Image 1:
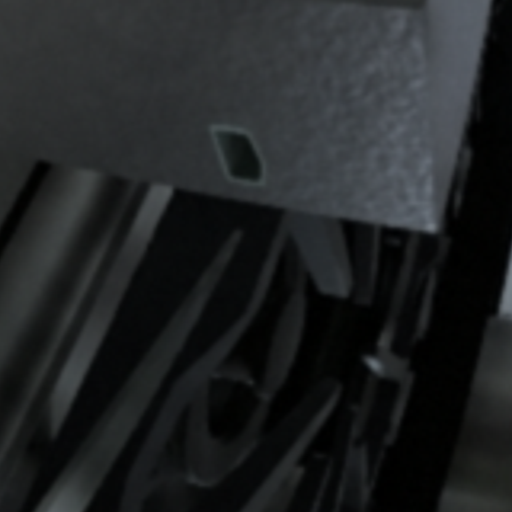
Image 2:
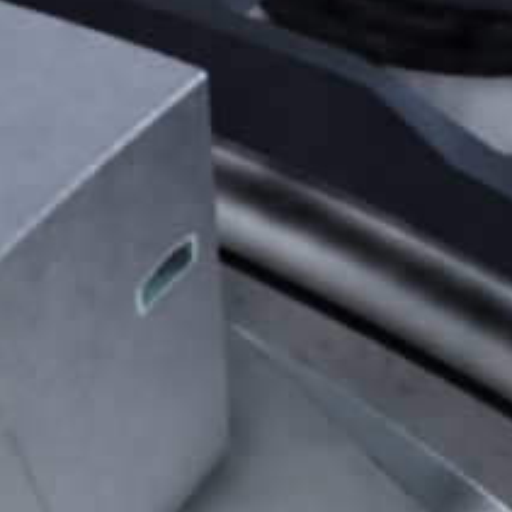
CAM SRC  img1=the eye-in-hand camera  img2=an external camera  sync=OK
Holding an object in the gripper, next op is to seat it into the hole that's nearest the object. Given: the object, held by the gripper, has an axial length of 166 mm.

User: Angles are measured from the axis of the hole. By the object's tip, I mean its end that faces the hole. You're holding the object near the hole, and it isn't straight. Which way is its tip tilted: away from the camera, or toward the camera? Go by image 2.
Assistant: toward
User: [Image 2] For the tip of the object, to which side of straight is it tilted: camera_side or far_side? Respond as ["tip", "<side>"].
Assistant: ["tip", "camera_side"]
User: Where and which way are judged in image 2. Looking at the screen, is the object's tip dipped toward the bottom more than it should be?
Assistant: No
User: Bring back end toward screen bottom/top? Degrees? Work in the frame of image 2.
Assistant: Toward screen top, 6.0°
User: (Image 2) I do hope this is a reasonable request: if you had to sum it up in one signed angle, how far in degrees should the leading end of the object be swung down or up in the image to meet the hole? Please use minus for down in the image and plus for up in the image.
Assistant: -6.0°
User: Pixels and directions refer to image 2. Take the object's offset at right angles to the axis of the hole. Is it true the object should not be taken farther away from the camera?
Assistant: No
